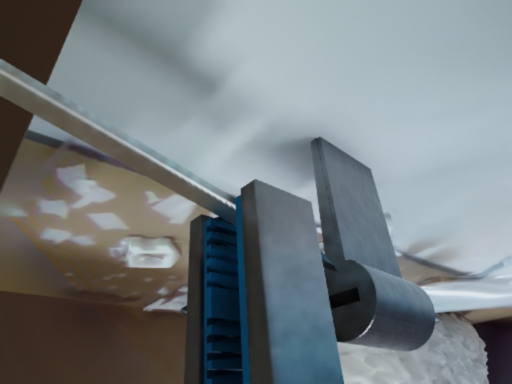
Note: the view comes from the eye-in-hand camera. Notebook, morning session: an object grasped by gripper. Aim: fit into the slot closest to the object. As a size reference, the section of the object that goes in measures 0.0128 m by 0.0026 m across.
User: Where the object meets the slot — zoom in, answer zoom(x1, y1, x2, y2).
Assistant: zoom(290, 220, 410, 340)
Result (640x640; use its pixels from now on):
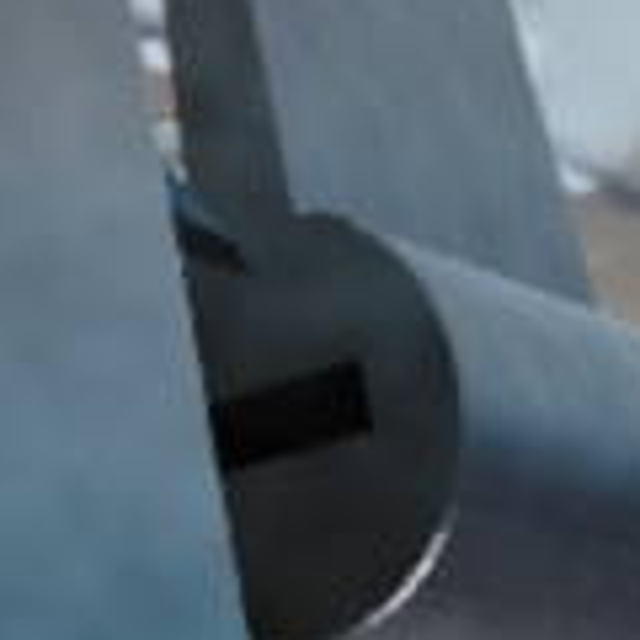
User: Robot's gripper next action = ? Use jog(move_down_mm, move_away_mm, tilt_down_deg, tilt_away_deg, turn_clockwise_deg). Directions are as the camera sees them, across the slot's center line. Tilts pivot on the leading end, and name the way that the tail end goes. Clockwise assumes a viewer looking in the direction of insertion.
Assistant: jog(8.6, 0.8, 9, -7, -19)
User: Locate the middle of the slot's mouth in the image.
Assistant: [272, 422]
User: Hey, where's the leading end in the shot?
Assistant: [255, 278]
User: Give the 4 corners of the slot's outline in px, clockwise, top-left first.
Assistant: [178, 414], [360, 357], [374, 430], [188, 483]
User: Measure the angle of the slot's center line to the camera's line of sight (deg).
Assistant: 37
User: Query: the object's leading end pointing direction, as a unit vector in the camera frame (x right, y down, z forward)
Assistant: [0.75, 0.47, 0.47]
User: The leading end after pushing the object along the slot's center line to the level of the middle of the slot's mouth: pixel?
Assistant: [313, 297]
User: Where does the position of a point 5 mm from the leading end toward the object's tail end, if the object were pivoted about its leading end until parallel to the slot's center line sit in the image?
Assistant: [208, 262]
